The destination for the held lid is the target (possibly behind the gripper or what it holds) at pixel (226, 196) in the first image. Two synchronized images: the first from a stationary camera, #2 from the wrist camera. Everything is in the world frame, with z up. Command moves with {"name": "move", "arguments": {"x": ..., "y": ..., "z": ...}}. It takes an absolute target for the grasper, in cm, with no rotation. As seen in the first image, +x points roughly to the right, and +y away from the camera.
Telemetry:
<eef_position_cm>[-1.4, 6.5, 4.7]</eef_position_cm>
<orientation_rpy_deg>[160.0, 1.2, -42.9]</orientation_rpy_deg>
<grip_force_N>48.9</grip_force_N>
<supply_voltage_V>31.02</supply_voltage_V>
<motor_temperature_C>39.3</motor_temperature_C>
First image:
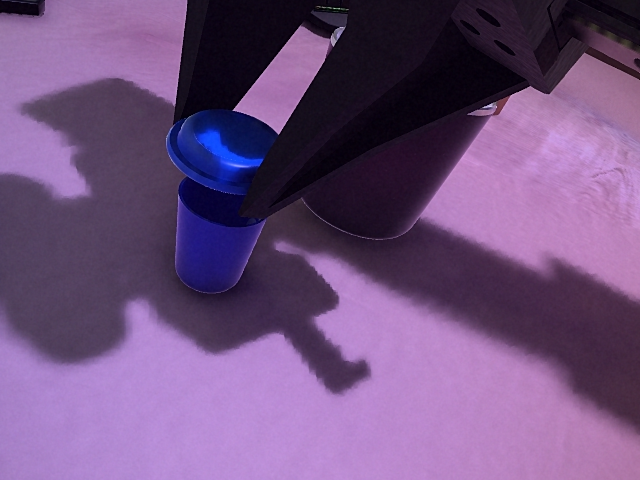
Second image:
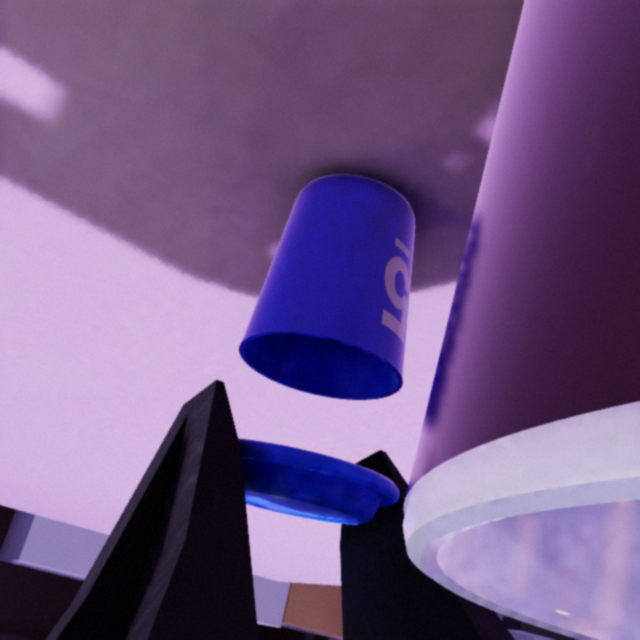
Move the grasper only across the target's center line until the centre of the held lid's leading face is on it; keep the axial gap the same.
{"name": "move", "arguments": {"x": -1.3, "y": 6.8, "z": 4.7}}
